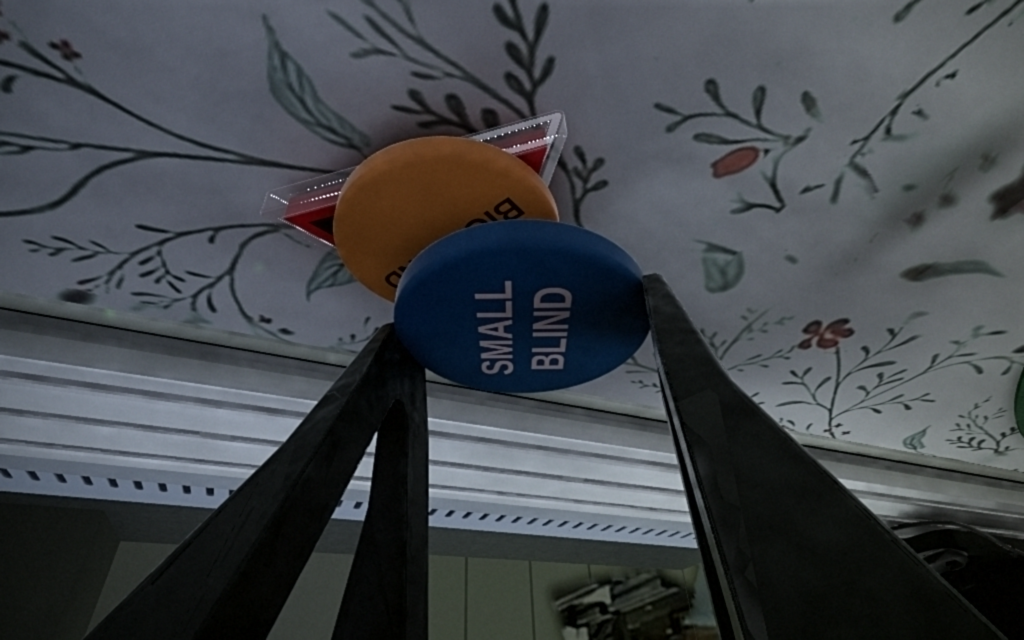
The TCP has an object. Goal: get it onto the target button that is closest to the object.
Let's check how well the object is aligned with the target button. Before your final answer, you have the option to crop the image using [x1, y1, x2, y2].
[160, 0, 740, 580]
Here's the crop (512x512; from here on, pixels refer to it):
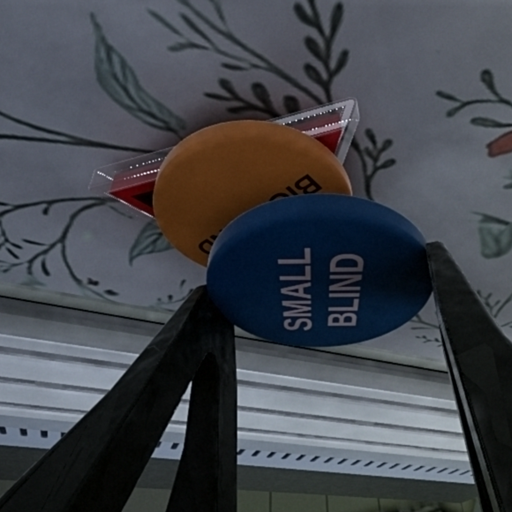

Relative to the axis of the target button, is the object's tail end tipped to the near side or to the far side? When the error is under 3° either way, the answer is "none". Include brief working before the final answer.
If it were straight, the object would be seen about 52° from end-on
It's seen about 52° from end-on
Its tail end leans 52 - 52 = 0°
=> none

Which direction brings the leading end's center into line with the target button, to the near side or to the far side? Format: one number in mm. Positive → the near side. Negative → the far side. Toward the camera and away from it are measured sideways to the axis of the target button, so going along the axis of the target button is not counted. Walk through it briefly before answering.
Leading end at [319, 272], target button at [255, 218]
Gap along the axis ≈ 18.3 mm
Pushed straight on, it lands at [316, 214]
Its miss has a component of 4.3 px to the near side
Scale that way ≈ 2.88 px/mm
Offset = 4.3 / 2.88 = 1.5 mm
=> -1.5

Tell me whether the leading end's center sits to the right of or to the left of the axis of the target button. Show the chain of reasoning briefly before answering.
Leading end at [319, 272], target button at [255, 218]
Gap along the axis ≈ 18.3 mm
Pushed straight on, it lands at [316, 214]
Its miss has a component of 61.1 px right
Scale that way ≈ 4.05 px/mm
Offset = 61.1 / 4.05 = 15.1 mm
=> Right
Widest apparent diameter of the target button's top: 202 px
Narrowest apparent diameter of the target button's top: 144 px
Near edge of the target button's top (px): [248, 134]
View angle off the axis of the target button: 45°
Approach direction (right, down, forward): [-0.04, -0.80, 0.60]
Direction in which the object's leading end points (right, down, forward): [0.00, -0.81, 0.59]
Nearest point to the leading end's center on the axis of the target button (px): [252, 277]
